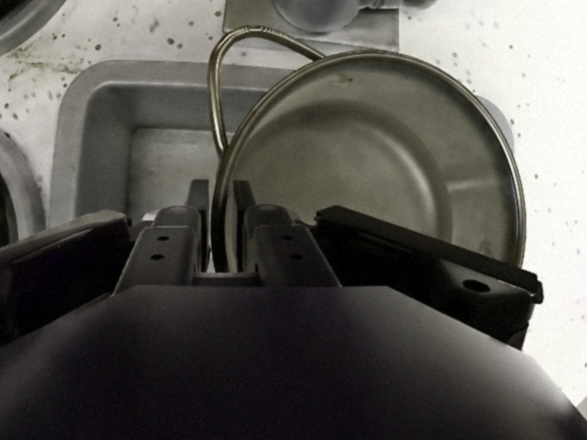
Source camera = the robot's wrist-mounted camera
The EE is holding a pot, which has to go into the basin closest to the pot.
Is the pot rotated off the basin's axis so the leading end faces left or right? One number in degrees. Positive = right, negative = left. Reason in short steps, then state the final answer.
Leading end at [334, 227]
10 mm back along its center line: [342, 227]
If it were straight, that would be at [338, 227]
The difference has a component of 3.8 px right
At about 2.13 px/mm, that's 3.8 / 2.13 = 1.8 mm
Its tail end leans asin(1.8 / 10) = 10° that way, so its leading end points left
Answer: -10

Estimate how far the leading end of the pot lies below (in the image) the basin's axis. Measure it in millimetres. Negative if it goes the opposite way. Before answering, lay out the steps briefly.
Leading end at [334, 227], basin at [293, 250]
Gap along the axis ≈ 10.8 mm
Pushed straight in, it lands at [329, 227]
Its miss has a component of 23.3 px up in the image
Scale that way ≈ 2.0 px/mm
Offset = 23.3 / 2.0 = 11.6 mm
Answer: -11.6

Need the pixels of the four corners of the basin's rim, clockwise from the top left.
[87, 82], [495, 119], [477, 392], [75, 387]

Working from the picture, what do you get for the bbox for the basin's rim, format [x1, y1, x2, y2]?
[75, 82, 495, 392]
